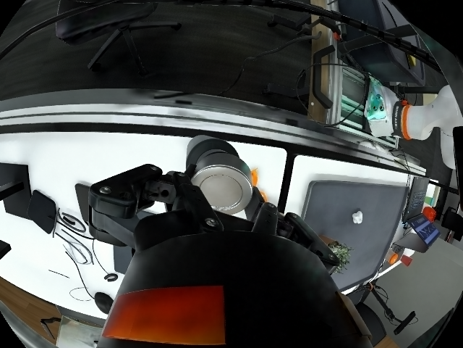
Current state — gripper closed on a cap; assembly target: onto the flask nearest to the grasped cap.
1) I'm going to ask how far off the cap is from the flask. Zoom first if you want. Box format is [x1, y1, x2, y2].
[160, 120, 270, 230]
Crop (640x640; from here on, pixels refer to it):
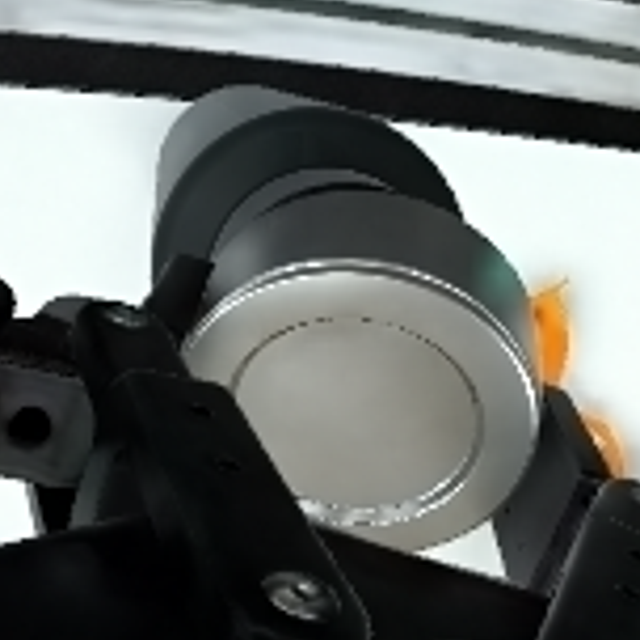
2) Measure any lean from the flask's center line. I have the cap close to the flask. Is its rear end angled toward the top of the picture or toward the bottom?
Bottom
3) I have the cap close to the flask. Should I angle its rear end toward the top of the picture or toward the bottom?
Top
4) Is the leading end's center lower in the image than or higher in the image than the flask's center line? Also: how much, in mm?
0 mm
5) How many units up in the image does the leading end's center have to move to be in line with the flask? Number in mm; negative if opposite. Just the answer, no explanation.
0
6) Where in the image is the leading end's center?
(365, 343)
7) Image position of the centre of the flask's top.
(344, 314)
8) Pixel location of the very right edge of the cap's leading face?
(536, 359)
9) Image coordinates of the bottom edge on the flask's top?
(346, 441)
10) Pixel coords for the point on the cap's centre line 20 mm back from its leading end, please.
(354, 420)
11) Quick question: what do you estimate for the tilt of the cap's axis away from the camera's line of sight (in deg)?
35°
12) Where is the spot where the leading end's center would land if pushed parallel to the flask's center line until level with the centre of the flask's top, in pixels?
(343, 313)
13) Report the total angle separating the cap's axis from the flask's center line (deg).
25°
